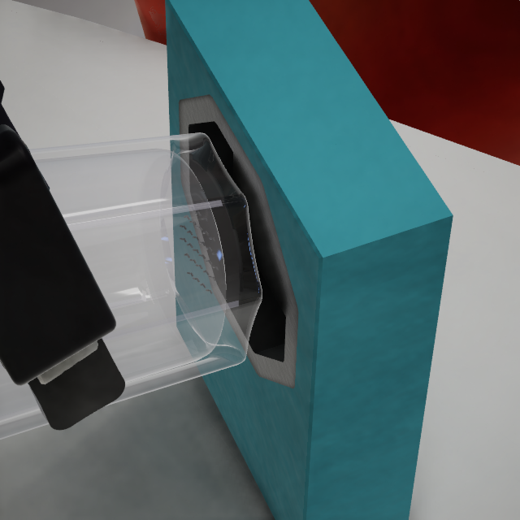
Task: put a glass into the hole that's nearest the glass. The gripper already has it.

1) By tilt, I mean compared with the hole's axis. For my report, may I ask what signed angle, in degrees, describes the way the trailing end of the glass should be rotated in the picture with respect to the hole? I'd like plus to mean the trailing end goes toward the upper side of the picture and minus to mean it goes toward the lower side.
-6°
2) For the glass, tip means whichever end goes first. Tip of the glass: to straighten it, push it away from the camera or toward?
Toward
